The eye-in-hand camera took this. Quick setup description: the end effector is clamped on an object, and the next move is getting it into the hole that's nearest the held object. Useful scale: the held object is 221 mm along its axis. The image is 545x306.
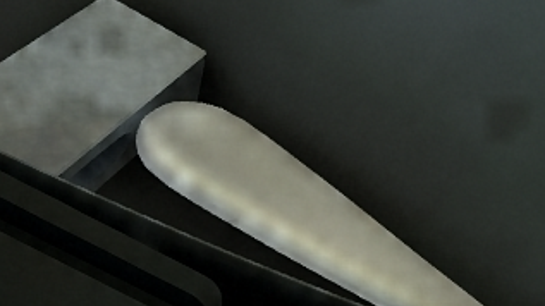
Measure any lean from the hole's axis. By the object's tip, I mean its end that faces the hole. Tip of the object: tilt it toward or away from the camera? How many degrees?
Toward, 3°
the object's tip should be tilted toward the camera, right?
yes
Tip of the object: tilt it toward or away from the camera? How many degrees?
Toward, 3°
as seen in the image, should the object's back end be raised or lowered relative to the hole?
it should be raised.
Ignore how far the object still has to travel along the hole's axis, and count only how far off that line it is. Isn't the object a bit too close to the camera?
No
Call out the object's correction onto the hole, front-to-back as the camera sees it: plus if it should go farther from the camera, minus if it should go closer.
-6.3 mm
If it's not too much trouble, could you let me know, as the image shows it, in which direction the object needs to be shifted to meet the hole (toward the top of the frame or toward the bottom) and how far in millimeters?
Toward the bottom of the frame, 13.4 mm
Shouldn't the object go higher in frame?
No
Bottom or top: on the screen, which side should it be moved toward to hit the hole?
bottom
